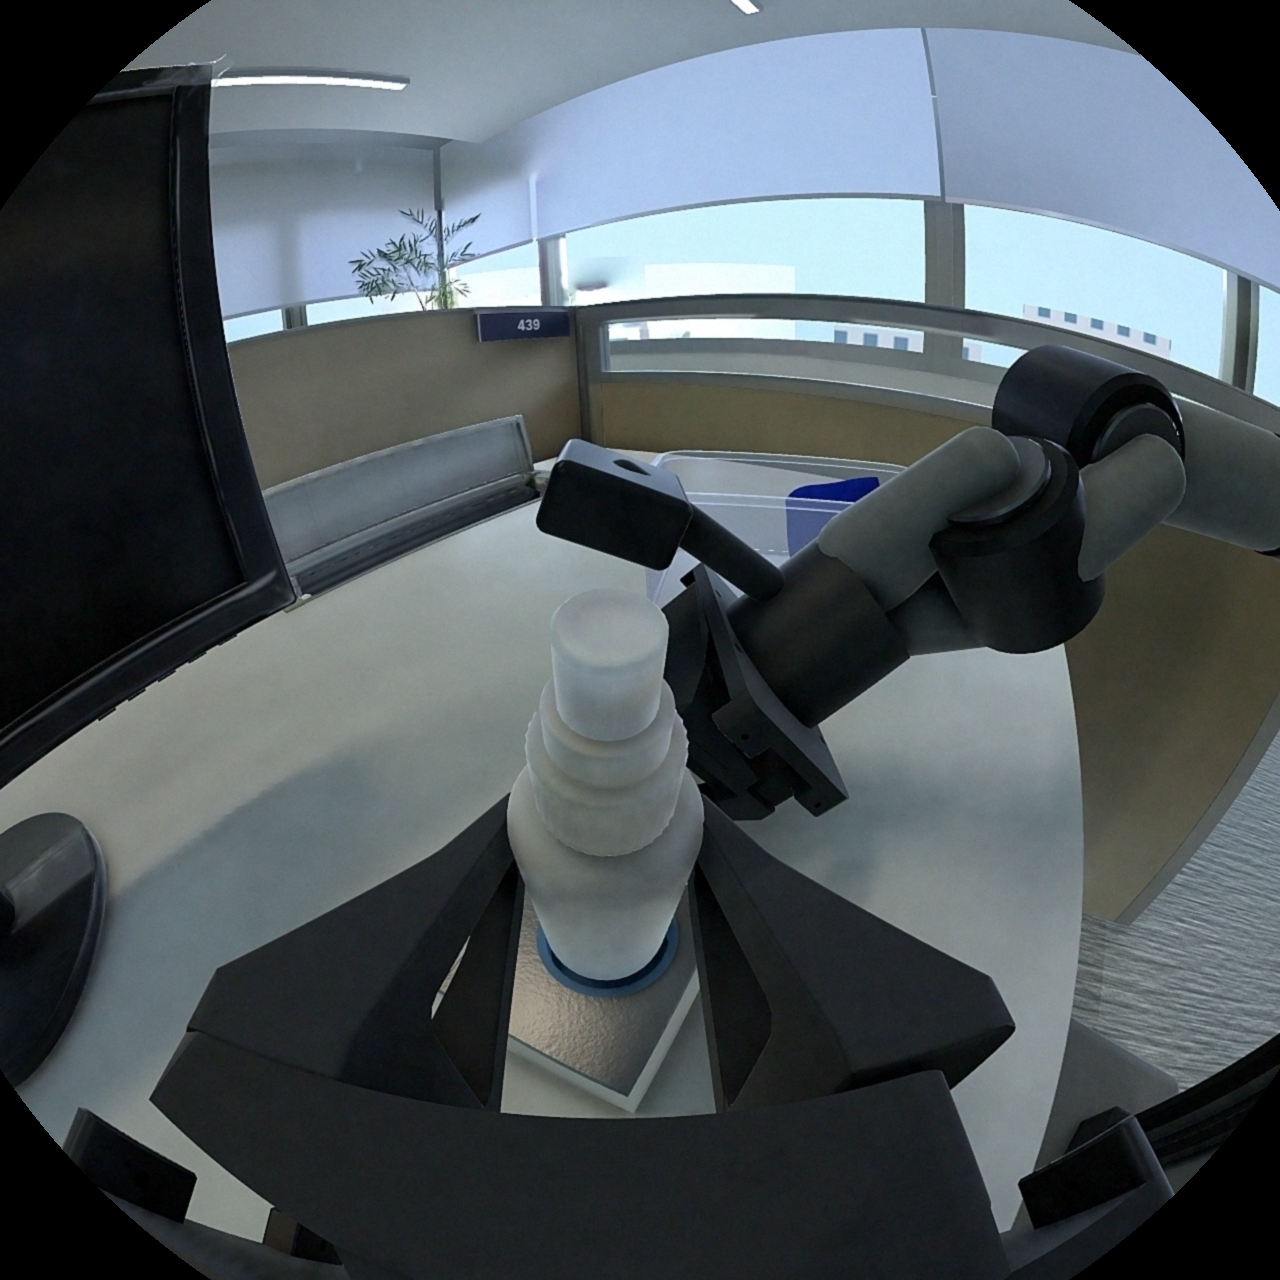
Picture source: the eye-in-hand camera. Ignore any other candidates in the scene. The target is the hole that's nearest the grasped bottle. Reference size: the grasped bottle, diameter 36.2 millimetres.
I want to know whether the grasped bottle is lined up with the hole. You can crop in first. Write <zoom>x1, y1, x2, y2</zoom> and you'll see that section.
<zoom>270, 460, 960, 1150</zoom>
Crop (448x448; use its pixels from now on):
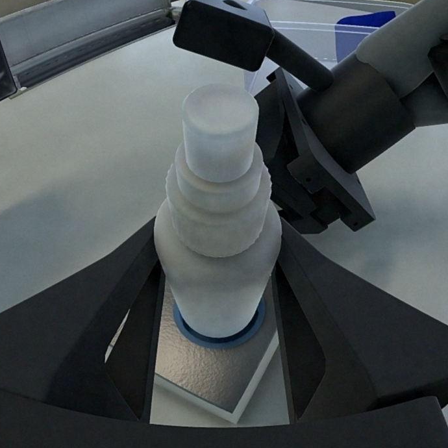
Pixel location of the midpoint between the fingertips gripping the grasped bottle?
[218, 231]
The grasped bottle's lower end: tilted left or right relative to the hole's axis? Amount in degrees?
Left, 3°
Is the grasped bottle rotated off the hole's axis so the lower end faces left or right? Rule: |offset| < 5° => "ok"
ok
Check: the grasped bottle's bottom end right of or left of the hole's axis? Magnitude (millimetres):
Left, 0.1 mm
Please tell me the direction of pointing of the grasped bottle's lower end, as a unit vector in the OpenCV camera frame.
[-0.06, 0.72, 0.69]
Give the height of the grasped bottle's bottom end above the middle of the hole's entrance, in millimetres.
5.7 mm
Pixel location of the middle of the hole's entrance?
[218, 307]
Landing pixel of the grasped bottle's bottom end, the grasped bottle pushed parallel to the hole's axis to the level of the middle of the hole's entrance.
[218, 307]
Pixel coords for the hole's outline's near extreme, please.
[225, 342]
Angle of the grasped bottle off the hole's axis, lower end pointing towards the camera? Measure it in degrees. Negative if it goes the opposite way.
-14
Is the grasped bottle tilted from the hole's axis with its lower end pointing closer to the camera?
No
